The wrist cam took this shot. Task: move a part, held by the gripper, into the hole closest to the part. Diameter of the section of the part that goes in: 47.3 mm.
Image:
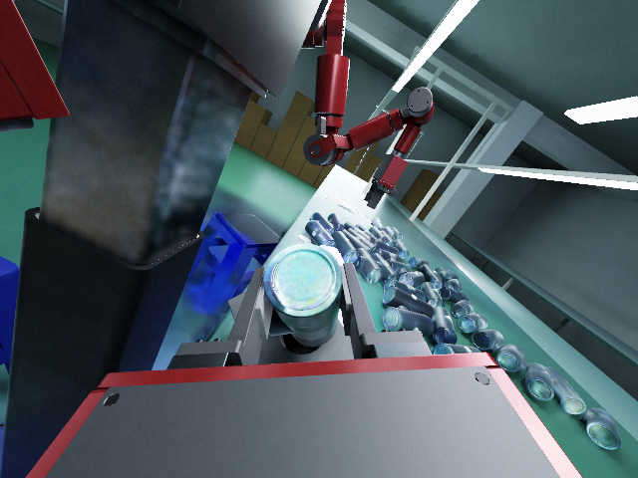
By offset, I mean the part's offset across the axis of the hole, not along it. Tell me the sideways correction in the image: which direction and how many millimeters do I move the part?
Left, 11 mm

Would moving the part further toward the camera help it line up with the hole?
Yes

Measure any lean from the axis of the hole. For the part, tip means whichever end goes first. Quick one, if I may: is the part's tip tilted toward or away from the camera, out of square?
Away

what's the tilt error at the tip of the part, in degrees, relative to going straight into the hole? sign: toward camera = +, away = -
-3°

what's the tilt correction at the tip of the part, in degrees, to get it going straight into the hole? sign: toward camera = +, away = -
+3°
